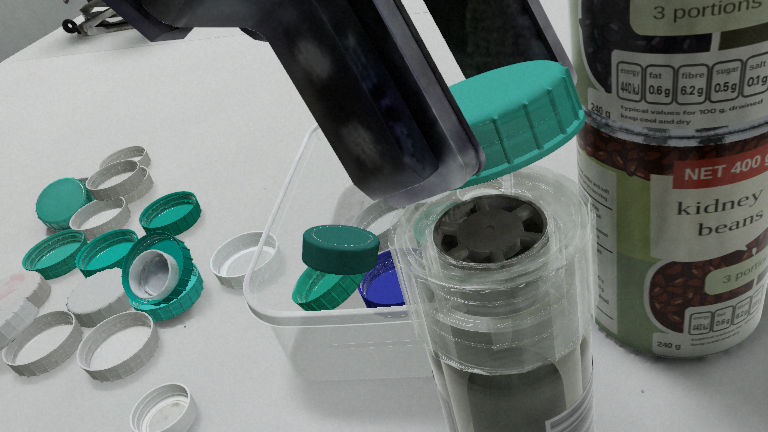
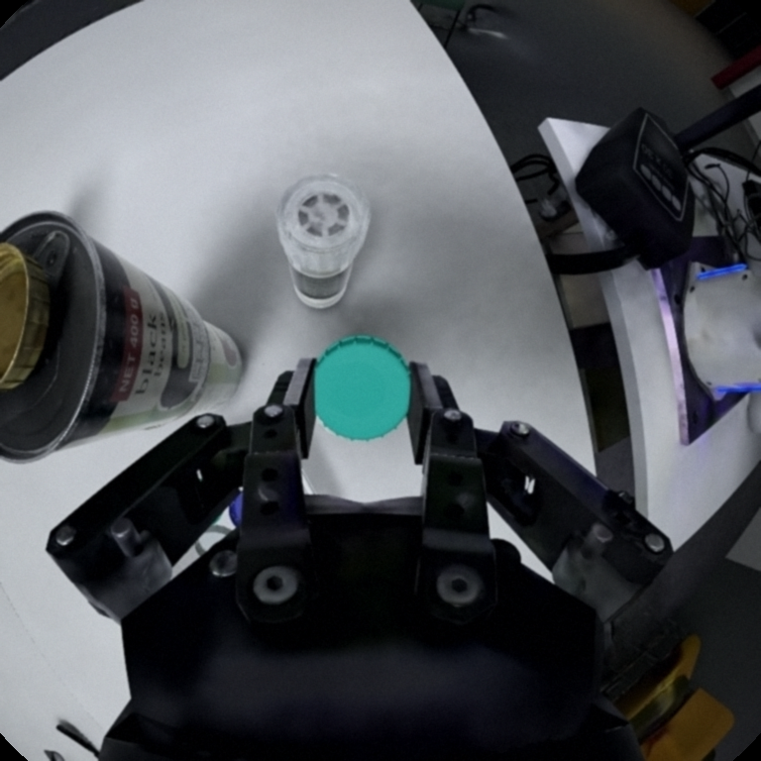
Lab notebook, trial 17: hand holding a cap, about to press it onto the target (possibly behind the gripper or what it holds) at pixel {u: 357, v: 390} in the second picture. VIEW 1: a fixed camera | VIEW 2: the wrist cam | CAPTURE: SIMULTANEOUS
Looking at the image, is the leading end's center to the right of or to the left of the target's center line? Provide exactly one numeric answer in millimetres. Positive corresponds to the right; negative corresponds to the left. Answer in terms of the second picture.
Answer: -0.4
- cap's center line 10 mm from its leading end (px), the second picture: (361, 393)
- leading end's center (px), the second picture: (361, 385)
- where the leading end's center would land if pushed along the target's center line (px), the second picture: (356, 385)
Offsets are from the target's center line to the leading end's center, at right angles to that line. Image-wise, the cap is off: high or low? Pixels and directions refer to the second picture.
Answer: High
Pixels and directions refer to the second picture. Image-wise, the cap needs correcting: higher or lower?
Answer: Lower
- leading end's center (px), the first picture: (487, 147)
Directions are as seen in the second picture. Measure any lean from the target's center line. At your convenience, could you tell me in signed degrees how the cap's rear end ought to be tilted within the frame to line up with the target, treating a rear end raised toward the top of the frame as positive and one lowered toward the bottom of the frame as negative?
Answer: +16°
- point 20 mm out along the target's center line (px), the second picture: (362, 391)
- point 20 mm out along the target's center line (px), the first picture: (475, 142)
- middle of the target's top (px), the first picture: (487, 217)
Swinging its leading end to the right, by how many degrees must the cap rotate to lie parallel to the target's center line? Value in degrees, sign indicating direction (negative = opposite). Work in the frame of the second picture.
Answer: -6
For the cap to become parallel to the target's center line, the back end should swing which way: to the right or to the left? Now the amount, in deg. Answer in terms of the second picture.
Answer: right, 6 degrees
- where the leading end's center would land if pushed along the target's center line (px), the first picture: (497, 218)
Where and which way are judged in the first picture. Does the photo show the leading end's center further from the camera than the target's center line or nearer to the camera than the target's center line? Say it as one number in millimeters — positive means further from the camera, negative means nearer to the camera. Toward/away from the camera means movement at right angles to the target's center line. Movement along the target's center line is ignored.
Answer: -0.9
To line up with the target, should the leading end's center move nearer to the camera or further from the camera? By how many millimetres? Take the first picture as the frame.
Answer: further, 0.9 mm
